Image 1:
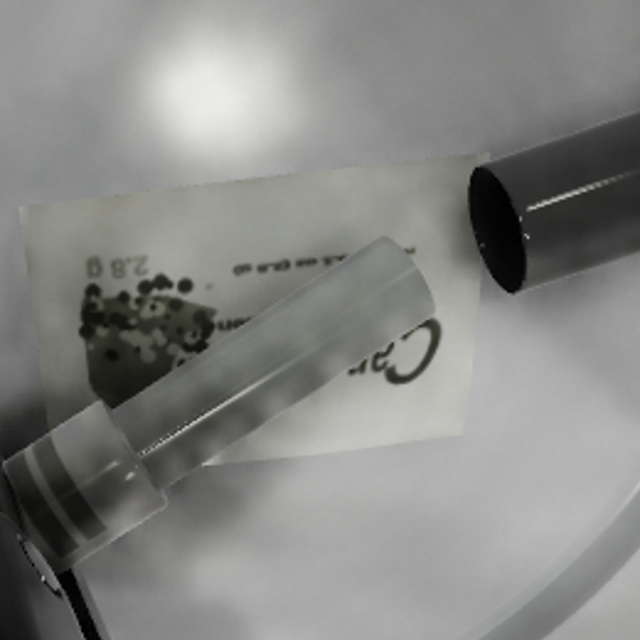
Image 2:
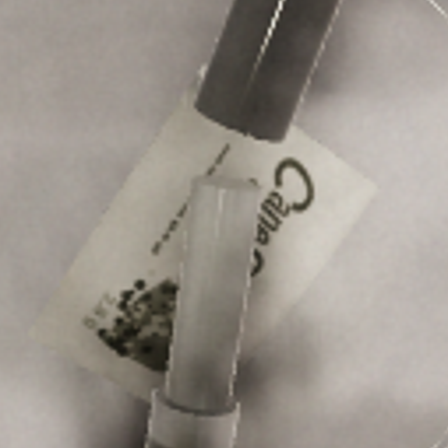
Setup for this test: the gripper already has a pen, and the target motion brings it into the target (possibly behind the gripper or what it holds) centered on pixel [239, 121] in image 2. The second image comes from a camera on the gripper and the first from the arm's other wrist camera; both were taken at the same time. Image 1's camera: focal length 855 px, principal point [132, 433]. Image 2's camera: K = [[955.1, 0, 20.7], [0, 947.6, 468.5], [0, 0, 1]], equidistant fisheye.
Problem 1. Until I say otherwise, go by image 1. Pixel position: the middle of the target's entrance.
[495, 230]
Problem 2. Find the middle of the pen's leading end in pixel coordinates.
[405, 276]
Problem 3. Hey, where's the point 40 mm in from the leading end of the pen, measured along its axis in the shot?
[106, 469]
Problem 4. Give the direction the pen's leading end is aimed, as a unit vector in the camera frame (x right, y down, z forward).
[0.84, -0.54, -0.07]
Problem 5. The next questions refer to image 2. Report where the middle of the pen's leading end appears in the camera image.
[227, 183]
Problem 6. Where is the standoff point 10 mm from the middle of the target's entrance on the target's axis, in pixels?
[215, 181]
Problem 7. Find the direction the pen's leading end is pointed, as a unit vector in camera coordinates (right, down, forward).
[0.06, -0.88, -0.48]
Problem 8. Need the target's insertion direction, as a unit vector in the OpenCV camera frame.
[0.27, -0.76, -0.59]
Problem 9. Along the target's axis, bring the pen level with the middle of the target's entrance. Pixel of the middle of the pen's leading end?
[251, 124]
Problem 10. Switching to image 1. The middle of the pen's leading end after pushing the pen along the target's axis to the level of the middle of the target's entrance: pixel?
[494, 246]
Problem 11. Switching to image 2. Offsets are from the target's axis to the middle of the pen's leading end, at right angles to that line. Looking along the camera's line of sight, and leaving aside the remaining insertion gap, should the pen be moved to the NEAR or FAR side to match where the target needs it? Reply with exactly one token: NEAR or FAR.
NEAR
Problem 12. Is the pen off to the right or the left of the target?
It's off to the right.
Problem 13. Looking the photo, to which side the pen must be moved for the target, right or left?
Left
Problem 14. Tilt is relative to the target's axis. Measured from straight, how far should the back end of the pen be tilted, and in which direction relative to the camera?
5°, away from the camera
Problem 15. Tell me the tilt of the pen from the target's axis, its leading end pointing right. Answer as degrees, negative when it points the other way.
-14
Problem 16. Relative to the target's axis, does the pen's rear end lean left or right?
Right
